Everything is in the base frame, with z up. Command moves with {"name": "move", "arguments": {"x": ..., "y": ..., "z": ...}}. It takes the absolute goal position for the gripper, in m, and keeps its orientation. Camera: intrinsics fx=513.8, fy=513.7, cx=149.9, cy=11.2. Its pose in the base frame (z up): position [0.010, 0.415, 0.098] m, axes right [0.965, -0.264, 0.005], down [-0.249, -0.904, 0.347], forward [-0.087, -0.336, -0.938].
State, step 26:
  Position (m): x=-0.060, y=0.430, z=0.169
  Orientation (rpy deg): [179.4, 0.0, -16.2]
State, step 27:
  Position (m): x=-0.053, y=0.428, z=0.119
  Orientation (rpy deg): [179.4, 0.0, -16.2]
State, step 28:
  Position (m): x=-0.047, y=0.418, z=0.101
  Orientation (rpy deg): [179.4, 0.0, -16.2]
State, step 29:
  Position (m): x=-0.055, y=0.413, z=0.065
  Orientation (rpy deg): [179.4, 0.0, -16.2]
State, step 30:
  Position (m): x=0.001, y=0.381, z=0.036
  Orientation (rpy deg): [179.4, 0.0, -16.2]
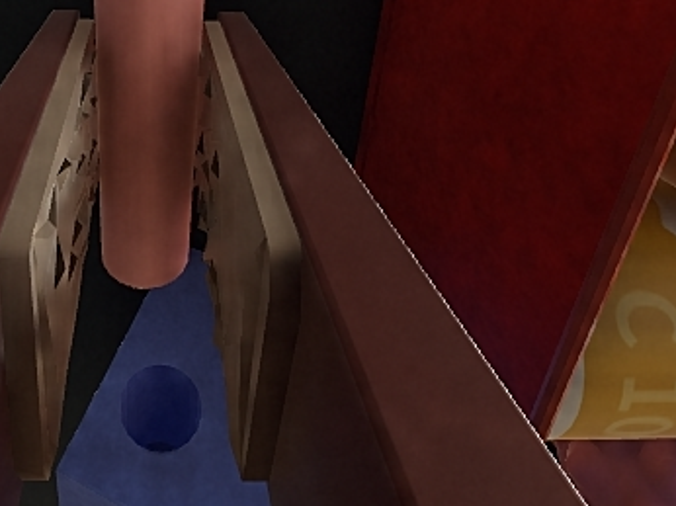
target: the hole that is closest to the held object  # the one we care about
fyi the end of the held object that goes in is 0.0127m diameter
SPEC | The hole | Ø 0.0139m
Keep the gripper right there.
{"name": "move", "arguments": {"x": 0.001, "y": 0.381, "z": 0.036}}

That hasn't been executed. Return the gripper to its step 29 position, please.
{"name": "move", "arguments": {"x": -0.055, "y": 0.413, "z": 0.065}}

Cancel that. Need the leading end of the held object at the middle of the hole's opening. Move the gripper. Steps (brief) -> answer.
Now at x=0.001, y=0.381, z=0.036
Move by x=-0.006, y=-0.033, z=-0.001
x: 0.001 - 0.006 = -0.005
y: 0.381 - 0.033 = 0.348
z: 0.036 - 0.001 = 0.035
=> {"name": "move", "arguments": {"x": -0.005, "y": 0.348, "z": 0.035}}
